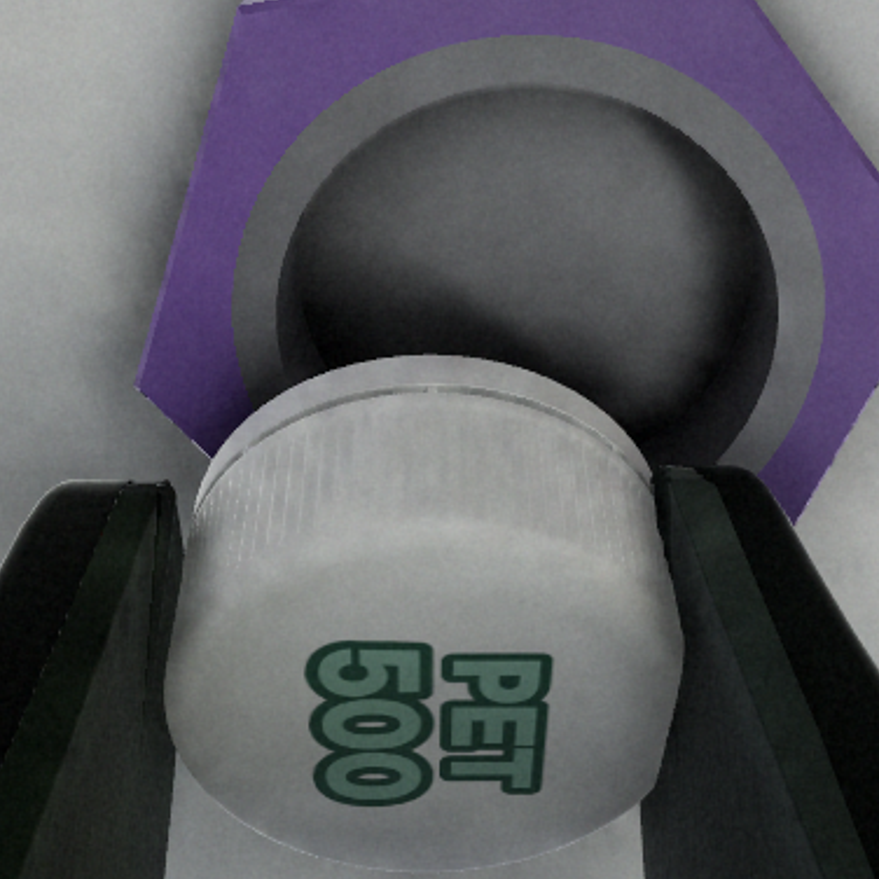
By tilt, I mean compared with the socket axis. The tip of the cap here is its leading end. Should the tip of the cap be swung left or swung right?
It should be swung right.
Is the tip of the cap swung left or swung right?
It's swung left.
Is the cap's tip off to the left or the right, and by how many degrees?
The left, 4°
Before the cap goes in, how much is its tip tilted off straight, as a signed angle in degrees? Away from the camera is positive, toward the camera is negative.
-9°
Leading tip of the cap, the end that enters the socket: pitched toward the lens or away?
Toward the lens
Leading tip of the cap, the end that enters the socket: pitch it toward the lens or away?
Away
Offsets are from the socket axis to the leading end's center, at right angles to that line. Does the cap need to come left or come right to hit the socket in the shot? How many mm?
Right, 5 mm
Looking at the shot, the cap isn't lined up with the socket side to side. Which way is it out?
Left
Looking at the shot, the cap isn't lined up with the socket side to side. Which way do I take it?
Right
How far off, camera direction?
14 mm too far from the camera.
